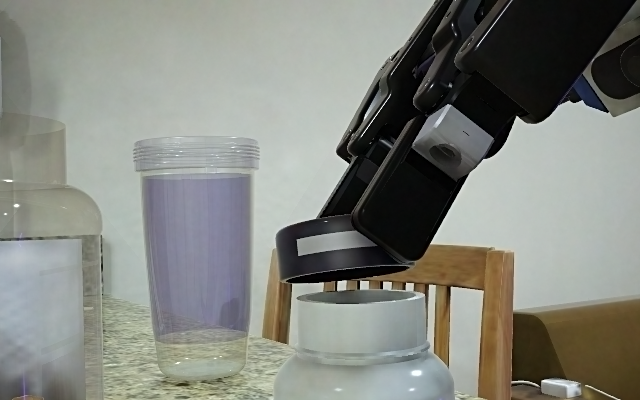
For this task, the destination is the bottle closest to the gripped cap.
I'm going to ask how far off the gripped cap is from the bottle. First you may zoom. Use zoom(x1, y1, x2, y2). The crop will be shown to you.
zoom(240, 120, 520, 400)
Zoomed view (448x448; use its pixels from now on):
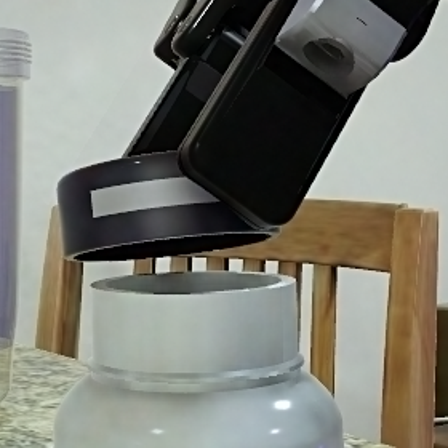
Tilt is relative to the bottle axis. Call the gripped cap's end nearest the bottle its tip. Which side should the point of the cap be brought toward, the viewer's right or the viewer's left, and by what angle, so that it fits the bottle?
The viewer's left, 5°
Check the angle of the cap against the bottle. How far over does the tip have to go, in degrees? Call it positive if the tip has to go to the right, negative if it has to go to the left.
-5°
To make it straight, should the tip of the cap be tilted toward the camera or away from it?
The tip should be tilted 10° away from the camera.
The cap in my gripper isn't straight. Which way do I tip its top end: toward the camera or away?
Toward the camera.
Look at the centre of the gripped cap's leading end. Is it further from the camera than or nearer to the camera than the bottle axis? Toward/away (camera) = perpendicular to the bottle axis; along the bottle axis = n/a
further
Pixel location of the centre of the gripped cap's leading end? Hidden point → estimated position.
(172, 247)
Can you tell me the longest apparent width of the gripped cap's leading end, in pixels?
219
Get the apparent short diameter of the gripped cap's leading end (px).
19
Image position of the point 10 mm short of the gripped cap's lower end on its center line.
(166, 193)
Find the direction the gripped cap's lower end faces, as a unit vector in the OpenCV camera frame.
[0.11, 0.98, -0.19]
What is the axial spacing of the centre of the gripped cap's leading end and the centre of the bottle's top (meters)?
0.0053
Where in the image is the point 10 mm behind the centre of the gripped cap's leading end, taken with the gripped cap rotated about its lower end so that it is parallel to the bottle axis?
(170, 192)
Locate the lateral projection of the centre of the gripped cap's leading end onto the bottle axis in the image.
(191, 251)
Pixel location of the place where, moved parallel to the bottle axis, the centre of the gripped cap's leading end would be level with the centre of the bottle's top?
(173, 276)
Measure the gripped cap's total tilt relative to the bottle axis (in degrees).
11
